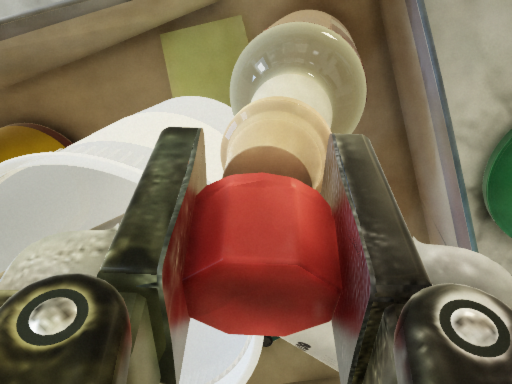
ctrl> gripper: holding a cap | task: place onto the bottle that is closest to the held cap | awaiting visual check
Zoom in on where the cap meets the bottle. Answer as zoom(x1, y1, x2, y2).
zoom(140, 110, 380, 350)
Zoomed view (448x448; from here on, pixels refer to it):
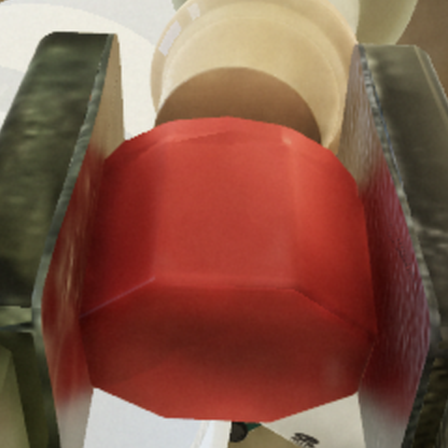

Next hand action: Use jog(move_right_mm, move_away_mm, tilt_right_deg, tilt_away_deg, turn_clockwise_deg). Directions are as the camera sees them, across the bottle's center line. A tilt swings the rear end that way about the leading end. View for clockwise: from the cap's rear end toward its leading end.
jog(-0.6, 0.0, -12, -23, 0)
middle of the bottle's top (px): (235, 148)
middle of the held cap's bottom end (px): (224, 207)
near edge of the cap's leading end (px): (266, 119)
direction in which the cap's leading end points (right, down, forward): [0.03, -0.76, 0.65]
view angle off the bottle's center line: 25°
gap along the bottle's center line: 12.6 mm
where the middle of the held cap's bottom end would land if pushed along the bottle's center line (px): (241, 150)
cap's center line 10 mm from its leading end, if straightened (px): (206, 266)
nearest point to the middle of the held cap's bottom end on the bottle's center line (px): (218, 205)
